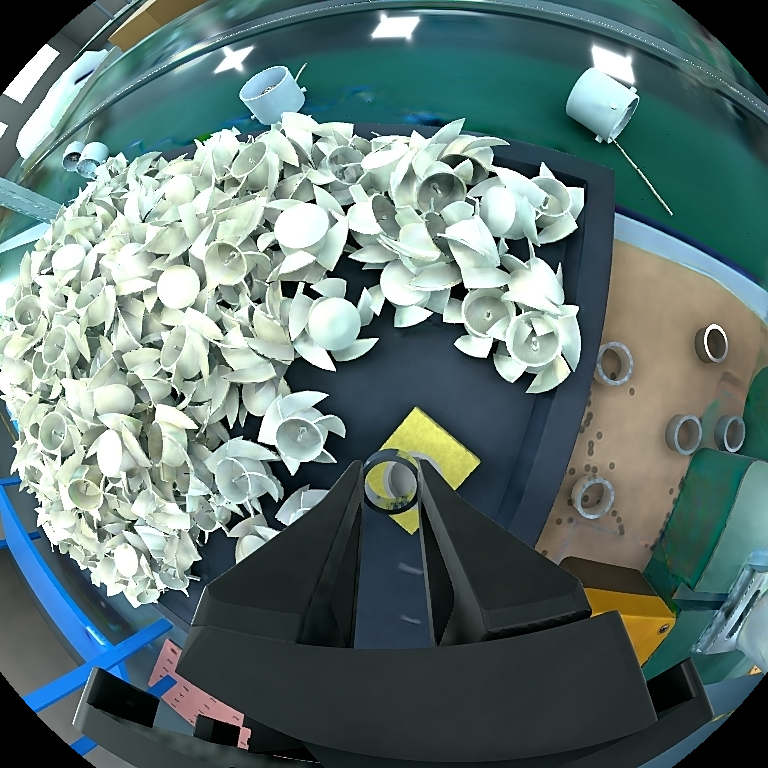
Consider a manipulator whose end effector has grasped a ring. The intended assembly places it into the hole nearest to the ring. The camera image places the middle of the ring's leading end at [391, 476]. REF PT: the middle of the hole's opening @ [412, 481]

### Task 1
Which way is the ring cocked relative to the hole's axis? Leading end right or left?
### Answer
Left
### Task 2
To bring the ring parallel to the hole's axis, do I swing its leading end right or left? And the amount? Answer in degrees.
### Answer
Right, 10°
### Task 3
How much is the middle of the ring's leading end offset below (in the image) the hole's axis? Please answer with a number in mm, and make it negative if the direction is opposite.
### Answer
-10
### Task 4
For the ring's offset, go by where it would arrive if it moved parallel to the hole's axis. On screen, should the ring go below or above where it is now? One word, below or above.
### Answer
below
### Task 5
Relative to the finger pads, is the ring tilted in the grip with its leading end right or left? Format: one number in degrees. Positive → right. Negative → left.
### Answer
+2
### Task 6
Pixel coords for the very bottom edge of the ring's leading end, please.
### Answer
[391, 503]
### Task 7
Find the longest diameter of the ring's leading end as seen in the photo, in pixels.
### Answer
59 px
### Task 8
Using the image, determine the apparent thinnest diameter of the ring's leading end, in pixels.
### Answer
55 px
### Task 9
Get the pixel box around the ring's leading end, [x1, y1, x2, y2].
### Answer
[361, 448, 420, 503]
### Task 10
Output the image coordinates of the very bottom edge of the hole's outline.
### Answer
[412, 504]
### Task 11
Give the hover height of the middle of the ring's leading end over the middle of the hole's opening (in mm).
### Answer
33 mm
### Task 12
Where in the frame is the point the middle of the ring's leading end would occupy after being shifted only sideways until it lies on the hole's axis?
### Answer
[401, 501]
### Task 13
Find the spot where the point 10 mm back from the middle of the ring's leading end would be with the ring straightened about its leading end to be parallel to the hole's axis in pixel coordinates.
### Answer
[385, 483]
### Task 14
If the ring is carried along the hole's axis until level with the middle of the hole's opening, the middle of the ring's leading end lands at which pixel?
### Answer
[404, 460]
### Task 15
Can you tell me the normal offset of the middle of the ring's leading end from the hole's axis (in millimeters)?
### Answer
11 mm
